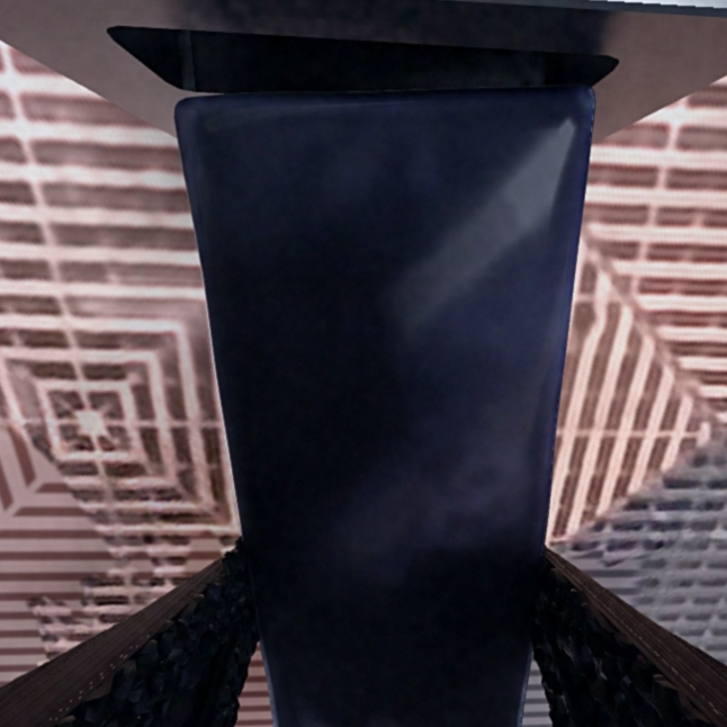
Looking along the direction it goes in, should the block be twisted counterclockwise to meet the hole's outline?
No.
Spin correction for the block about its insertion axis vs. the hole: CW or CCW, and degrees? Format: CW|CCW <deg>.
CW 2
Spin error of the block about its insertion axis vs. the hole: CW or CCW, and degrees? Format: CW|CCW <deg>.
CCW 2
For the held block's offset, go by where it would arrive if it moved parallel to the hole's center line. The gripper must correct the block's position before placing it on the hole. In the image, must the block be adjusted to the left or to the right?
To the left
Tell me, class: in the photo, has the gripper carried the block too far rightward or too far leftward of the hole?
It has carried it too far rightward.
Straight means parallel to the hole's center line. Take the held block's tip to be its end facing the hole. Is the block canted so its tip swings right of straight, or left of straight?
Left
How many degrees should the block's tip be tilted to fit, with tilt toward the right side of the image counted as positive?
4°
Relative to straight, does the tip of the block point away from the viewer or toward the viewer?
away
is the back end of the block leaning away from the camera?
no
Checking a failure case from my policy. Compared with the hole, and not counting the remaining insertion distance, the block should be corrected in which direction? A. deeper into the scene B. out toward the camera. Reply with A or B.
B
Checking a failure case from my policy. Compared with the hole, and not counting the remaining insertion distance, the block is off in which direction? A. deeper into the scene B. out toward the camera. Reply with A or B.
A
